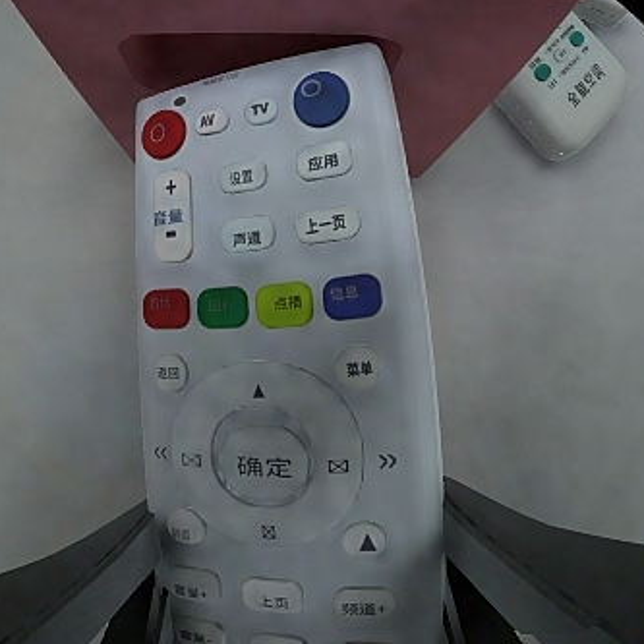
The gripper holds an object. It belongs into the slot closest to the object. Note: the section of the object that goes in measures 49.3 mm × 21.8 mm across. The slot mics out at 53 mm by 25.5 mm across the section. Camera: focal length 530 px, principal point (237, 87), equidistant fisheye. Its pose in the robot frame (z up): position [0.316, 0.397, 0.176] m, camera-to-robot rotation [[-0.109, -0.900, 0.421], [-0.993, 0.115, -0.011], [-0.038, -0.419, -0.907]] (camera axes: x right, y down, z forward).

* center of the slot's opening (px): (260, 66)
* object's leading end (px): (259, 80)
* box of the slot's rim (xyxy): [118, 32, 401, 94]
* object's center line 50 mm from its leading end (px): (281, 345)
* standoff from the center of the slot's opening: 2 mm
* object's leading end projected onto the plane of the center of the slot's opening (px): (259, 73)

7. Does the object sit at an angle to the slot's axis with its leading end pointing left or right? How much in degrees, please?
left, 6°

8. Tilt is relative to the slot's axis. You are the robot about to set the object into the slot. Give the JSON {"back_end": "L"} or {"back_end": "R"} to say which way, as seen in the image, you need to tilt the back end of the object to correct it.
{"back_end": "L"}

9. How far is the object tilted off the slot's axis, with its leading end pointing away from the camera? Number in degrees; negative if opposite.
1

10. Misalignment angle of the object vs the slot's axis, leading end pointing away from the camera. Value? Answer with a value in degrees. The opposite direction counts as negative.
1

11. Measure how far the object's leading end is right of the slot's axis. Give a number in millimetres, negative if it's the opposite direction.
0

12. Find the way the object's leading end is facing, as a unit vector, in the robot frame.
[1.00, -0.05, -0.02]

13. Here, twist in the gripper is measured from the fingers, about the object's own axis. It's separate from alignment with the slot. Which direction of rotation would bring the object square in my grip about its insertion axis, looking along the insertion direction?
Clockwise

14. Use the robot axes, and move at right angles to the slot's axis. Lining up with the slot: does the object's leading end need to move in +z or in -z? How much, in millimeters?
+z, 3 mm

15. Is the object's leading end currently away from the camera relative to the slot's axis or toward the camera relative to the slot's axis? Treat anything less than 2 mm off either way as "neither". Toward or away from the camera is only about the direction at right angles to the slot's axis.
away

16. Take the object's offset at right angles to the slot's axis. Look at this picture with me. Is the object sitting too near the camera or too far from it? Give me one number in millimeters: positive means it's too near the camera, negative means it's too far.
-3 mm

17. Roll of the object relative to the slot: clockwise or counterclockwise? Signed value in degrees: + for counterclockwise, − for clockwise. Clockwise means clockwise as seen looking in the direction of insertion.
21

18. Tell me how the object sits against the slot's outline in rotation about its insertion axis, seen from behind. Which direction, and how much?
Counterclockwise, 21 degrees

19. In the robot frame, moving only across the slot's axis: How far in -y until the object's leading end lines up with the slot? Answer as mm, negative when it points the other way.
0

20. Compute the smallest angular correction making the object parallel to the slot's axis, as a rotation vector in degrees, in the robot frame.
[0, -1, -6]

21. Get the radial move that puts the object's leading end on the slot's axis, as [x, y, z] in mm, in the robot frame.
[0.0, -0.1, 3.0]

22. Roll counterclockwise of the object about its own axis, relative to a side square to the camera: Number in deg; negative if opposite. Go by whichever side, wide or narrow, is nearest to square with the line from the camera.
19
